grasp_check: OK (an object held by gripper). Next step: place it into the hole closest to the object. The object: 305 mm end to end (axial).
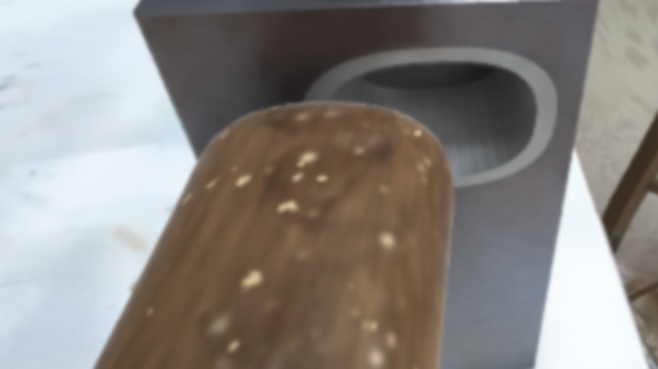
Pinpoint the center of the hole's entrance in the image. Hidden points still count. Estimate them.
(433, 126)
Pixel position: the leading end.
(340, 152)
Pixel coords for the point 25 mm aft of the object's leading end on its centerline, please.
(291, 325)
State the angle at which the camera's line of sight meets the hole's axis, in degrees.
45°
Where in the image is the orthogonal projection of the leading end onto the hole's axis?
(435, 158)
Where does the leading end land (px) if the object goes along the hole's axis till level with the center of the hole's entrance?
(343, 119)
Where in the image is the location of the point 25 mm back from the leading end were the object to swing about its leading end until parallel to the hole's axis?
(320, 336)
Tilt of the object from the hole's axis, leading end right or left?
Right
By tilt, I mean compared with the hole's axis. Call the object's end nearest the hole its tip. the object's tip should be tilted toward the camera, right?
yes
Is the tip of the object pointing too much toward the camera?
No
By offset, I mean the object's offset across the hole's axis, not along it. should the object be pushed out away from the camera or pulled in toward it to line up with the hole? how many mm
pushed out away from the camera, 1 mm
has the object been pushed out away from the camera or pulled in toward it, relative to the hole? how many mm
pulled in toward the camera, 1 mm
